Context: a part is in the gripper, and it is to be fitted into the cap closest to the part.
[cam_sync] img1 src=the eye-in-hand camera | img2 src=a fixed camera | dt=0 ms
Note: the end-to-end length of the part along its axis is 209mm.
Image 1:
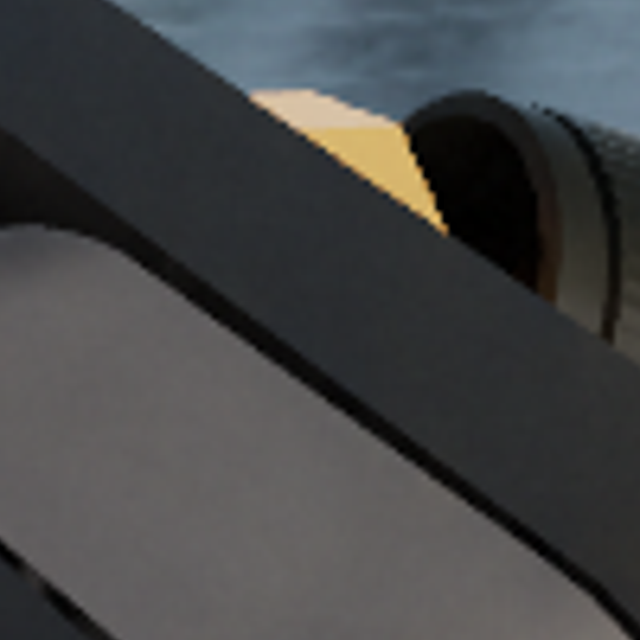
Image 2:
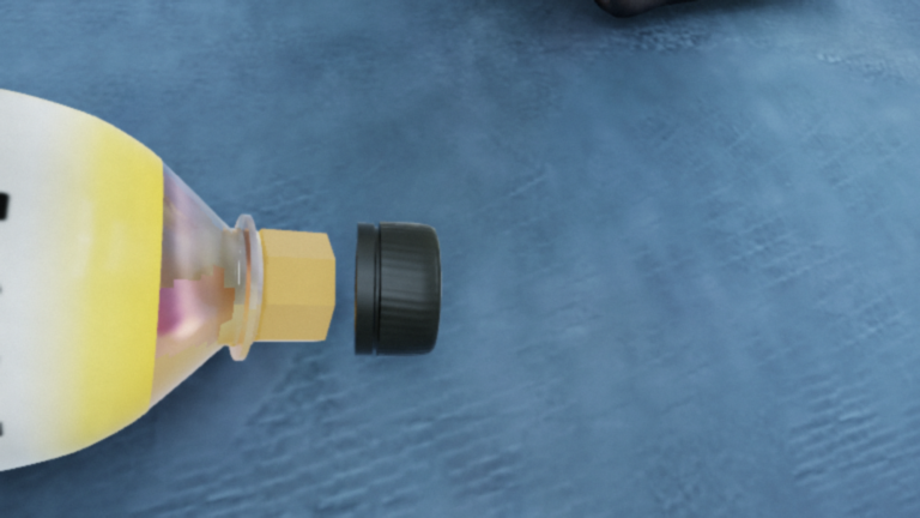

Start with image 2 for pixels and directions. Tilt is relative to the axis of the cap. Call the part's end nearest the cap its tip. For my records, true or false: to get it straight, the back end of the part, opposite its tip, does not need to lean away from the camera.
False
